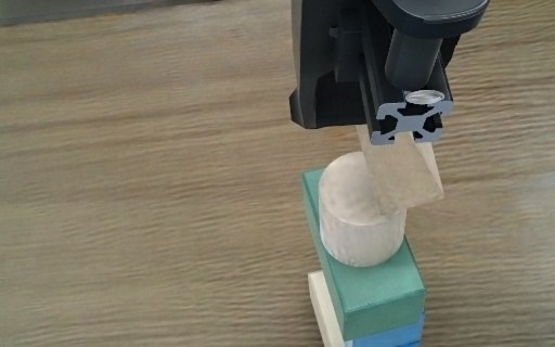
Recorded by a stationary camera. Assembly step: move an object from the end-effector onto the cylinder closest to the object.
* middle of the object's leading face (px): [402, 171]

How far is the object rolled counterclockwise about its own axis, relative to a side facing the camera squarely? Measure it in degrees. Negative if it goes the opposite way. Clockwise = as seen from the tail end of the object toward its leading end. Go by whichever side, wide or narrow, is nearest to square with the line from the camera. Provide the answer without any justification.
-9
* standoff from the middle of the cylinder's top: 6 mm

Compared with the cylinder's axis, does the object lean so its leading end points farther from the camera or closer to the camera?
farther

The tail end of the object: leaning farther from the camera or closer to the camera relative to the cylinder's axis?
closer
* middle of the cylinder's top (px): [363, 185]
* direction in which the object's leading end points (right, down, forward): [0.35, 0.45, 0.82]
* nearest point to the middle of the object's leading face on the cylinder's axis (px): [363, 175]
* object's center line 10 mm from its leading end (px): [395, 156]

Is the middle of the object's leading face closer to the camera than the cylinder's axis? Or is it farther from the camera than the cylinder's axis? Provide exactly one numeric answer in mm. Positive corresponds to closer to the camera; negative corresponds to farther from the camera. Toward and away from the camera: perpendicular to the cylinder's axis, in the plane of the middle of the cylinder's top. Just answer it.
-3

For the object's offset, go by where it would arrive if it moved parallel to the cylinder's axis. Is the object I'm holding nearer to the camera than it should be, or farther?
It's farther than it should be.

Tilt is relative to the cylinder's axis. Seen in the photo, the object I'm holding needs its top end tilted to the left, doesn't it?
No

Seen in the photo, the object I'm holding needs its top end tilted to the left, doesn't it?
No
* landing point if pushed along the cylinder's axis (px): [400, 181]

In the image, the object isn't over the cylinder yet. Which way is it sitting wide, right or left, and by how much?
Right, 12 mm

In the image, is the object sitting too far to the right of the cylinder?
Yes
